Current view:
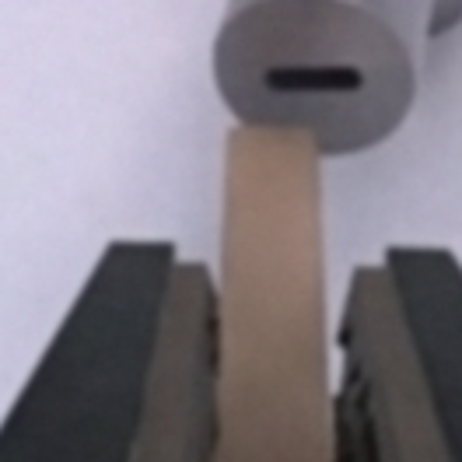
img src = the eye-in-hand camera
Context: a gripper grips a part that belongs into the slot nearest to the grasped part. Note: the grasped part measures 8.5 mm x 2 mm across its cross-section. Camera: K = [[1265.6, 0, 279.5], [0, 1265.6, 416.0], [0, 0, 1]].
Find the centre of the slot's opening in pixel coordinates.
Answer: (312, 79)
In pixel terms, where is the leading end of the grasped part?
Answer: (272, 132)
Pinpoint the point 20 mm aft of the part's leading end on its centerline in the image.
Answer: (272, 270)
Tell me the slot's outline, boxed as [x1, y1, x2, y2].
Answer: [263, 66, 362, 91]
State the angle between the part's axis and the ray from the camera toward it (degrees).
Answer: 33.2
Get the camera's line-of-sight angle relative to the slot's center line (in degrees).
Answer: 40.7
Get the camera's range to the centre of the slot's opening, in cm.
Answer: 12.0 cm
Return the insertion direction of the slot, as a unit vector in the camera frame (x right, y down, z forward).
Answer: [0.17, -0.81, 0.57]
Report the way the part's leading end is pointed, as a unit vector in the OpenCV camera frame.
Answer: [-0.01, -0.72, 0.70]
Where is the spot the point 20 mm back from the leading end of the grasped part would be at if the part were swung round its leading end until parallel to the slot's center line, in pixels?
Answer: (229, 295)
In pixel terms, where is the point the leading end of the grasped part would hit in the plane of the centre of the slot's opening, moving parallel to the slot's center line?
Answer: (279, 103)
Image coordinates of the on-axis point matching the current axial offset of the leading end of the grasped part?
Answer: (305, 108)
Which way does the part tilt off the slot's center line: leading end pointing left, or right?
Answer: left
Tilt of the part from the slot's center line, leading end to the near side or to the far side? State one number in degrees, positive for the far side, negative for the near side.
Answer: 11.0
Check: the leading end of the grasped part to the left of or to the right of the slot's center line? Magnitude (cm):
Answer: 0.24 cm left
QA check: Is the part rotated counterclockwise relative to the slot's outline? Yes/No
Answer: No
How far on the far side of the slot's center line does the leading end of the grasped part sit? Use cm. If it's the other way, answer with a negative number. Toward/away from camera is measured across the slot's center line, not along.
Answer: 0.39
